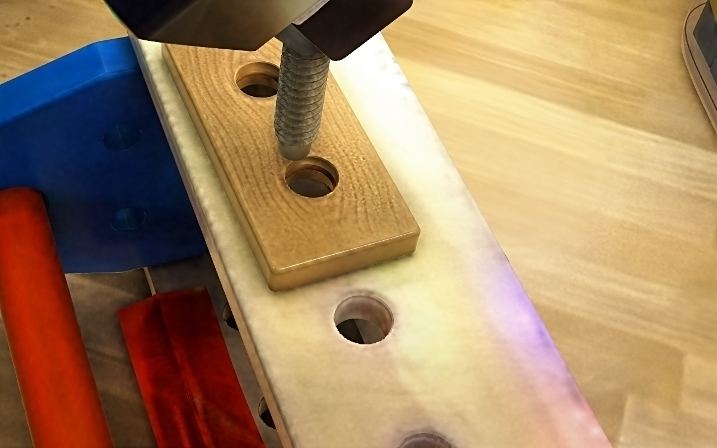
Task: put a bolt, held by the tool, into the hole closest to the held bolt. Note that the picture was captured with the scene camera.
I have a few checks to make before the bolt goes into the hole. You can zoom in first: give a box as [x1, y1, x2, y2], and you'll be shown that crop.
[190, 20, 390, 220]
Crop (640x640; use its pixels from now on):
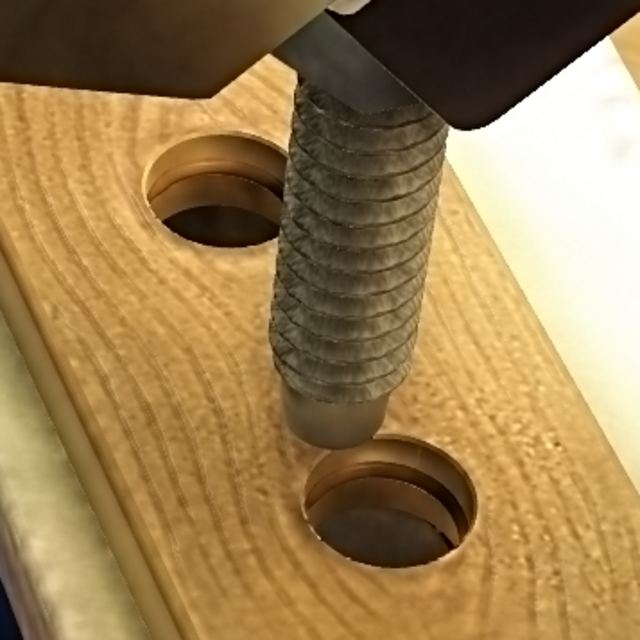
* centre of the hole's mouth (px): (389, 499)
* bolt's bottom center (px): (331, 414)
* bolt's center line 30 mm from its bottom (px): (369, 138)
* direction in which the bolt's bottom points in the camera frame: [-0.13, 0.61, 0.78]
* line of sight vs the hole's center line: 41°
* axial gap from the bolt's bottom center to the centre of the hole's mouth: 5.4 mm
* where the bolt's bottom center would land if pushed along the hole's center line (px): (326, 459)
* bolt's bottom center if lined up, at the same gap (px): (394, 455)
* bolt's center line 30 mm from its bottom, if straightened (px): (361, 136)
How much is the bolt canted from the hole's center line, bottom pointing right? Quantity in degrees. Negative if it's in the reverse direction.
-1
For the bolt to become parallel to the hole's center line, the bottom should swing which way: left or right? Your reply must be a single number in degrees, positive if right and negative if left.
+1
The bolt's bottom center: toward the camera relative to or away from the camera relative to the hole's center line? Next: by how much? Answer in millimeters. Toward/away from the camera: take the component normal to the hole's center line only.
away, 3.5 mm
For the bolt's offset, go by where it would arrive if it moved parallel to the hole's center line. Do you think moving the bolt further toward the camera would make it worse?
No
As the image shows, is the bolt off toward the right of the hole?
No
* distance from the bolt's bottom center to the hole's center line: 6.3 mm
